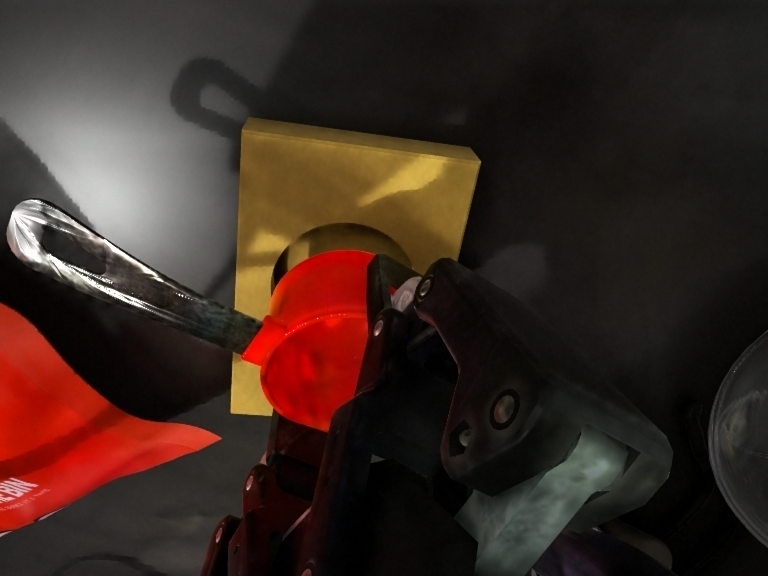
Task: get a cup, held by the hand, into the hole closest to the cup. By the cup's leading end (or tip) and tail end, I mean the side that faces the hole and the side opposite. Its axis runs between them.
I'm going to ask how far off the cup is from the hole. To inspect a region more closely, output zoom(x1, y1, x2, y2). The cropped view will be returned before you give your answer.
zoom(220, 220, 470, 470)
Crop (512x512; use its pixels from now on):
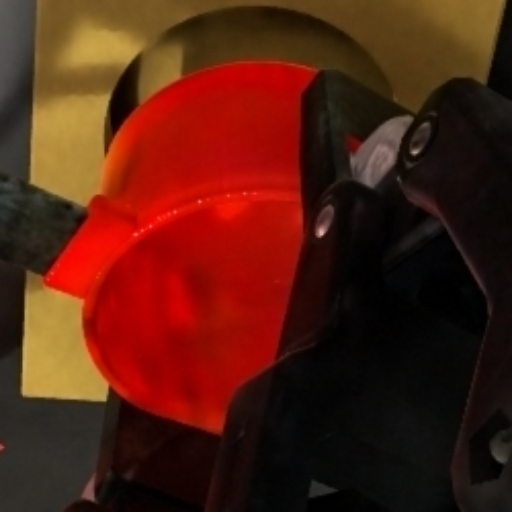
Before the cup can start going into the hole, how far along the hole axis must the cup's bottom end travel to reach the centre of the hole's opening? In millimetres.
11 mm
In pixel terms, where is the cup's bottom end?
(256, 176)
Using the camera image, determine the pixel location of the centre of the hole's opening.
(254, 143)
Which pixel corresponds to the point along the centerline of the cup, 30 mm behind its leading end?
(263, 306)
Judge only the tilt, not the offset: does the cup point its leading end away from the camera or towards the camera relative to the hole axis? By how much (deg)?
Towards, 10°
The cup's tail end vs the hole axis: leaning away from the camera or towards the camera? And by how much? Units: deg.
Away, 10°
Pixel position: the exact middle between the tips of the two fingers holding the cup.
(265, 216)
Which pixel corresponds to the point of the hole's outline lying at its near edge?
(248, 5)
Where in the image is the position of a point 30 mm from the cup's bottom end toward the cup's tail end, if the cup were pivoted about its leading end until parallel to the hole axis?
(260, 280)
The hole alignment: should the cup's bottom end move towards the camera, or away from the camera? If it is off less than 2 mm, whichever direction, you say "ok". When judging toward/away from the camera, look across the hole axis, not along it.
ok
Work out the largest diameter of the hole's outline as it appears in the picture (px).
297 px
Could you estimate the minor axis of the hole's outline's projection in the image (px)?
259 px
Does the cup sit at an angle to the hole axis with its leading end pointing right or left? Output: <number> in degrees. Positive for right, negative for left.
0
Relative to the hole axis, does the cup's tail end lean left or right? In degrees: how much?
0°
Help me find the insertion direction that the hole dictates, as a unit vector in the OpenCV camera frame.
[-0.08, -0.48, 0.87]
